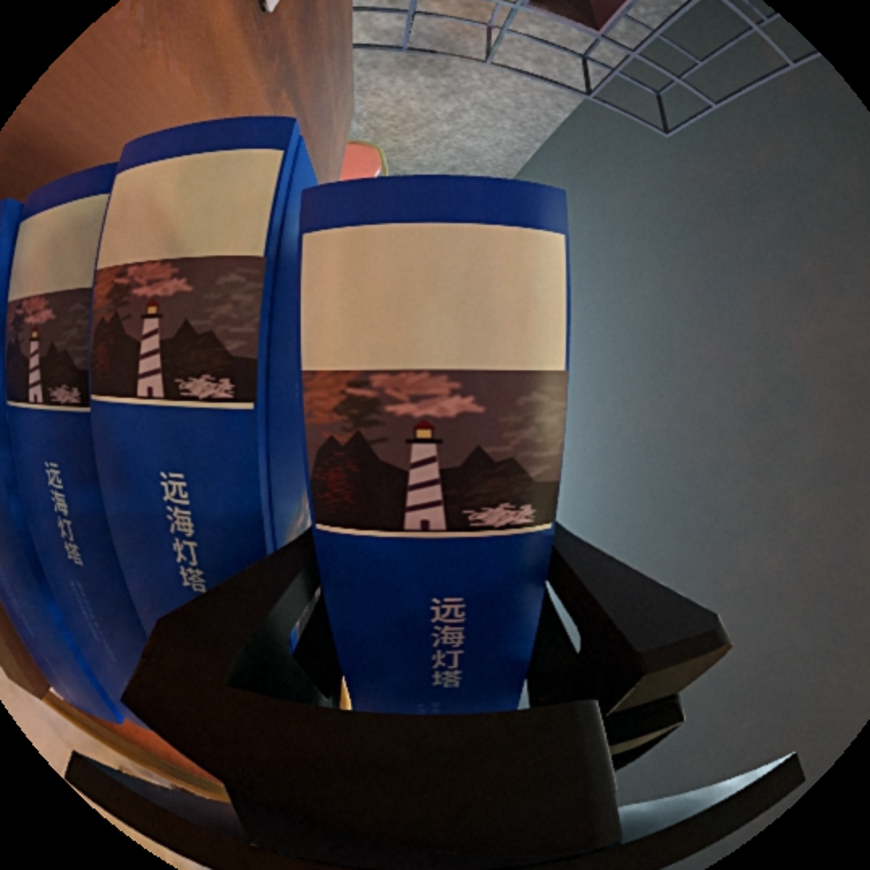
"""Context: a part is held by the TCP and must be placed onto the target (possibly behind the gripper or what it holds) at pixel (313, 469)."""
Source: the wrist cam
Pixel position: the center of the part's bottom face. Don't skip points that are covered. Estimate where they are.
(377, 524)
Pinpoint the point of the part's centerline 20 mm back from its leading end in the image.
(423, 524)
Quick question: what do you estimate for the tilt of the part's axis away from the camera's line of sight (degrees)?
81
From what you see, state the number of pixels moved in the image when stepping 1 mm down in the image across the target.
2.3
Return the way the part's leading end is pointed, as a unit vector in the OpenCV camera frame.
[-1.00, 0.00, -0.02]
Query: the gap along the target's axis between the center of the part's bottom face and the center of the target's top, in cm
2.83
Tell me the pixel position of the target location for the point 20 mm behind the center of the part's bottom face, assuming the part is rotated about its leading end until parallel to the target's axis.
(422, 524)
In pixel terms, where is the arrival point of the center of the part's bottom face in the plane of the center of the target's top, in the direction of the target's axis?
(312, 521)
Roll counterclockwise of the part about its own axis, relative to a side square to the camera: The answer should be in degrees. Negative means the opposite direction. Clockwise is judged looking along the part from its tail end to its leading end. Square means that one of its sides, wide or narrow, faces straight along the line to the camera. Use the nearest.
29
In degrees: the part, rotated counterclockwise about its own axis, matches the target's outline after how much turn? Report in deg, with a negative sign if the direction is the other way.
-1
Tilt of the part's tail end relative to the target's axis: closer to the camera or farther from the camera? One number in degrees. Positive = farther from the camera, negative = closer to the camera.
-11
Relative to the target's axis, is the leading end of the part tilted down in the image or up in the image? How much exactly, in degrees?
1° down
